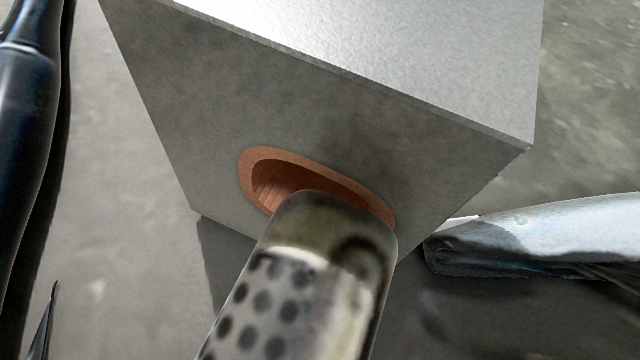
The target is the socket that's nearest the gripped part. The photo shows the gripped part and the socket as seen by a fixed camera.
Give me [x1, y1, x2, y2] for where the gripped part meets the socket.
[160, 20, 500, 360]
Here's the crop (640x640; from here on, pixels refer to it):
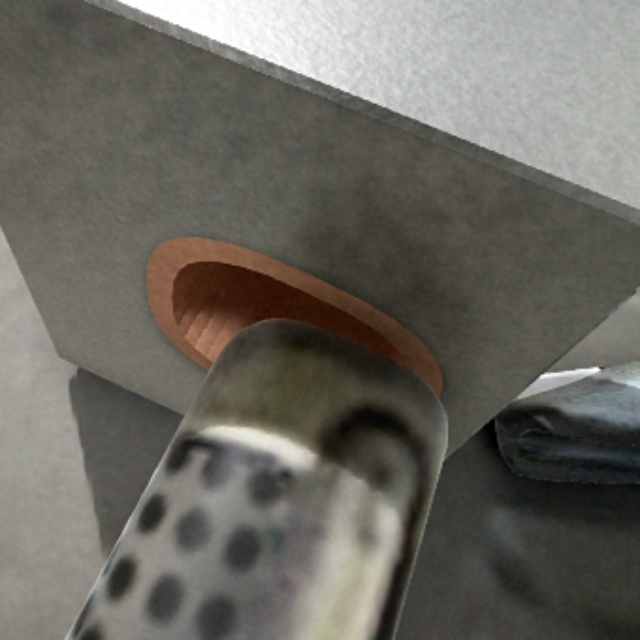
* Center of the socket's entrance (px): [283, 350]
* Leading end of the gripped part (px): [339, 378]
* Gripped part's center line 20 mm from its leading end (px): [285, 506]
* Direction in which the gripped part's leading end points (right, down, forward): [0.38, -0.76, 0.52]
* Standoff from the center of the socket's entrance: 2 mm
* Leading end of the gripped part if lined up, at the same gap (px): [279, 359]
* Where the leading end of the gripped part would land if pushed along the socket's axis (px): [343, 368]
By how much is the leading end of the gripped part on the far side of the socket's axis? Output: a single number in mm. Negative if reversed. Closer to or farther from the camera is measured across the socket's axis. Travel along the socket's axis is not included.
-3
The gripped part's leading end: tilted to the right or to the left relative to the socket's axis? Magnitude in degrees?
0°
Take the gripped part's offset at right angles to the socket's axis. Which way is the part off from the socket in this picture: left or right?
right
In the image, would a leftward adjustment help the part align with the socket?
Yes
